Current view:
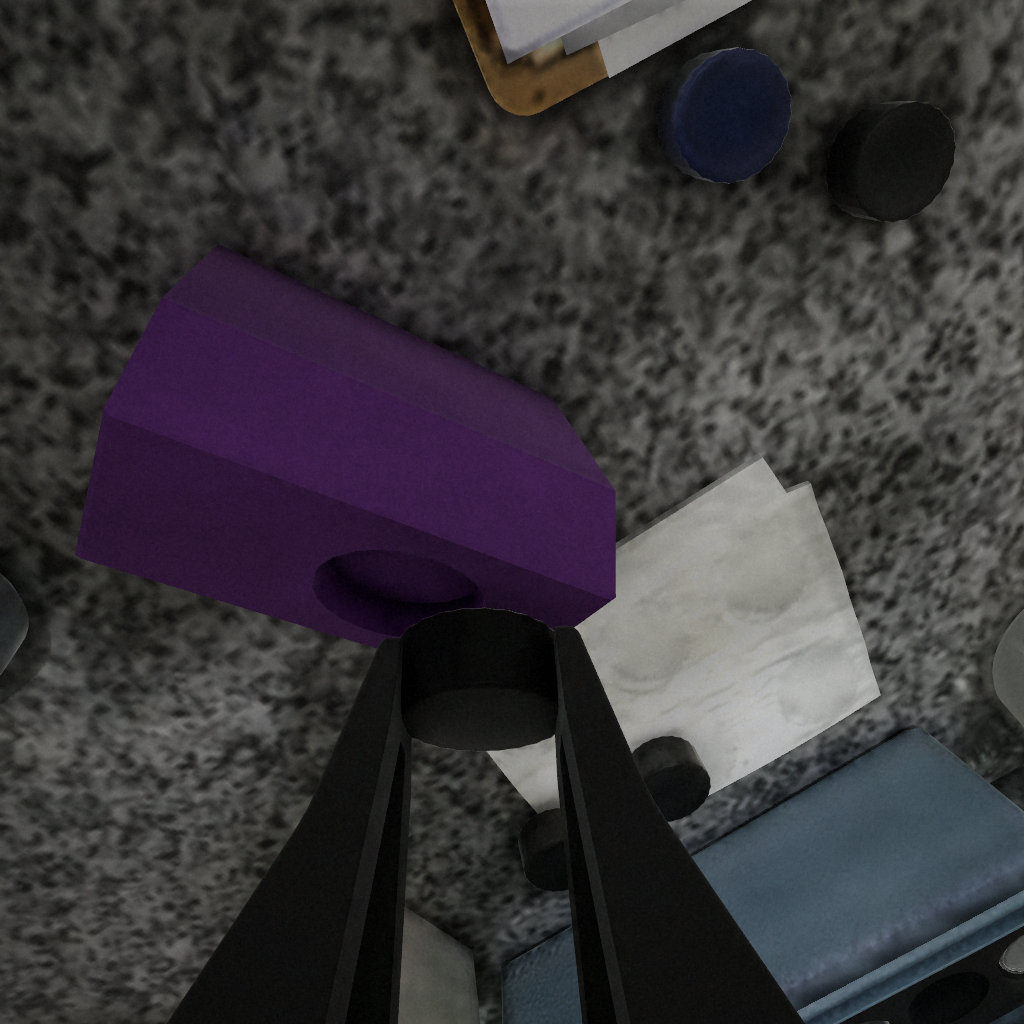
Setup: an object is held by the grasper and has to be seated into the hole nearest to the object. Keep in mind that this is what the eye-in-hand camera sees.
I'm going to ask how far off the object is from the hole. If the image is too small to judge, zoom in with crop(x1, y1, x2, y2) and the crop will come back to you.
crop(260, 270, 800, 810)
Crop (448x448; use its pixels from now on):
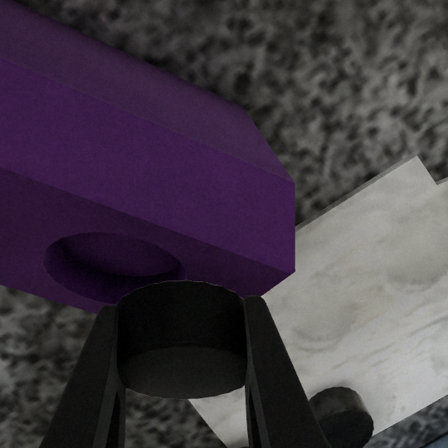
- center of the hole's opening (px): [115, 271]
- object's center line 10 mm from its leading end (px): [183, 360]
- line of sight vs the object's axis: 62°
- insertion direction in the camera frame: [0.07, -0.80, 0.60]
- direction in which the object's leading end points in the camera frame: [-0.04, -0.80, 0.60]
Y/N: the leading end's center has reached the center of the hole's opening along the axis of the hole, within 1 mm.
no
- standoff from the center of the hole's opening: 0.013 m
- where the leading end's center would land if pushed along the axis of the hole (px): [188, 257]
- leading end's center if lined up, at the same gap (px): [105, 324]
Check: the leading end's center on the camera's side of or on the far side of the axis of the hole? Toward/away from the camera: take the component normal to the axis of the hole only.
camera's side
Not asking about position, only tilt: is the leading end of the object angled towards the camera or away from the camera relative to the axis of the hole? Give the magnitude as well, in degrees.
away, 1°
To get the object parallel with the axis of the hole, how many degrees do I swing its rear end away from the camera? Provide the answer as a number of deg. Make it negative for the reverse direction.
1
